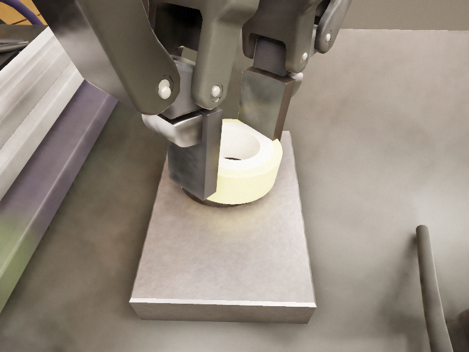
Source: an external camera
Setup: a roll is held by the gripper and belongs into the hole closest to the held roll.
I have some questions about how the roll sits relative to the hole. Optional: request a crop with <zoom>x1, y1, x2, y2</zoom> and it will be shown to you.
<zoom>160, 90, 350, 280</zoom>
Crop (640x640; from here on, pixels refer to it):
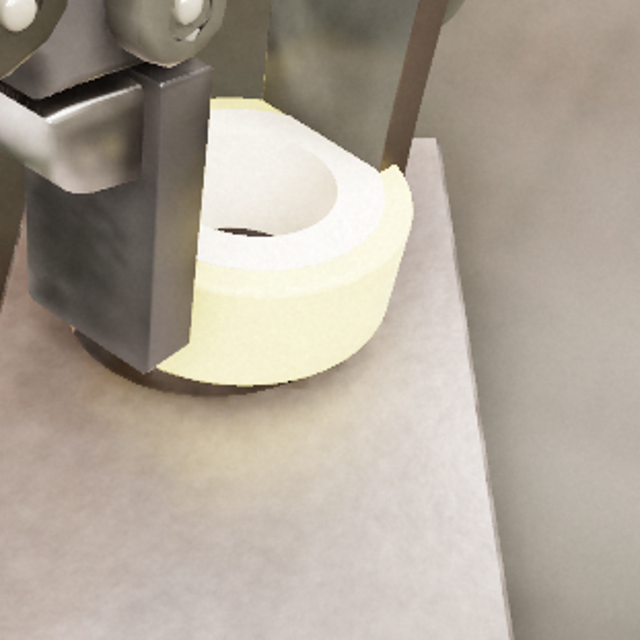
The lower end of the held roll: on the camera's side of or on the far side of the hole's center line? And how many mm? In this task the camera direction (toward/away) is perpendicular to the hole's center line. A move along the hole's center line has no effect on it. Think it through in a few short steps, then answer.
Lower end at (236, 277), hole at (223, 276)
Gap along the axis ≈ 3.3 mm
Pushed straight in, it lands at (236, 293)
Its miss has a component of 17.4 px towards the camera
Scale that way ≈ 5.19 px/mm
Offset = 17.4 / 5.19 = 3.4 mm
Answer: 3.4 mm to the camera's side
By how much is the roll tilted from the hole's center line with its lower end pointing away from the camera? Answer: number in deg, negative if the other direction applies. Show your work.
Lower end at (236, 277)
10 mm back along its center line: (245, 222)
If it were straight, that would be at (235, 225)
The difference has a component of 2.9 px away from the camera
At about 5.3 px/mm, that's 2.9 / 5.3 = 0.5 mm
Its upper end leans asin(0.5 / 10) = 3° that way, so its lower end points towards the camera
Answer: -3
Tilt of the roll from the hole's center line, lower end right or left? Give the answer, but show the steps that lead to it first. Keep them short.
Lower end at (236, 277)
10 mm back along its center line: (245, 222)
If it were straight, that would be at (235, 225)
The difference has a component of 10.6 px right
At about 7.63 px/mm, that's 10.6 / 7.63 = 1.4 mm
Its upper end leans asin(1.4 / 10) = 8° that way, so its lower end points left
Answer: Left
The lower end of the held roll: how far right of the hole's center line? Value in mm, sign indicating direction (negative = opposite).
1.7
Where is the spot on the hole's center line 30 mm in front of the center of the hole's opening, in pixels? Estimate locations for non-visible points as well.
(218, 106)
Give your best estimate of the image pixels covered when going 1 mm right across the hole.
7.0
